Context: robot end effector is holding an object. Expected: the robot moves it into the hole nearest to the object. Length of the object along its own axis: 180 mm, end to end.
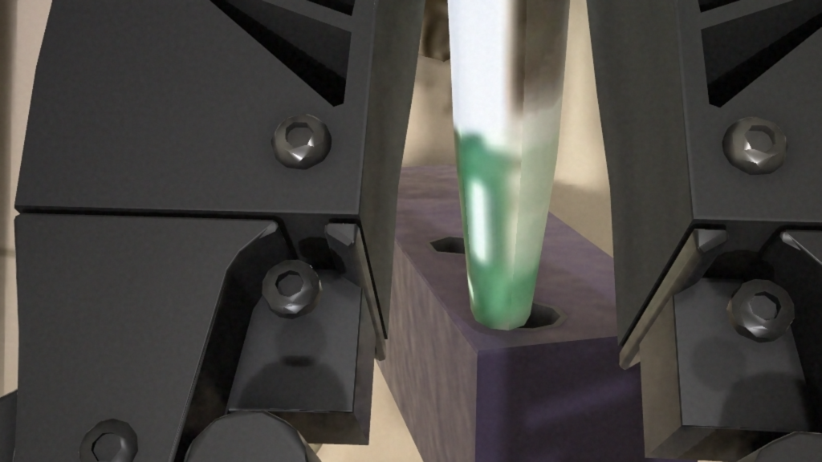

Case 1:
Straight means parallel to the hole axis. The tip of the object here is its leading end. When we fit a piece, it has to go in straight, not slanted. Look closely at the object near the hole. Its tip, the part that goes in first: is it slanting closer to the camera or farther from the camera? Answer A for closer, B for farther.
B
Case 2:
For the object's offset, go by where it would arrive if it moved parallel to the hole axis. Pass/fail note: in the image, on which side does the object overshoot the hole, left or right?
Left
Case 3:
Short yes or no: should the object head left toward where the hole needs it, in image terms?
No
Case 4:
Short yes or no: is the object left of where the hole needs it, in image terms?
Yes
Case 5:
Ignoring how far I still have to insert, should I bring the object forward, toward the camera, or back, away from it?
I should bring it back.
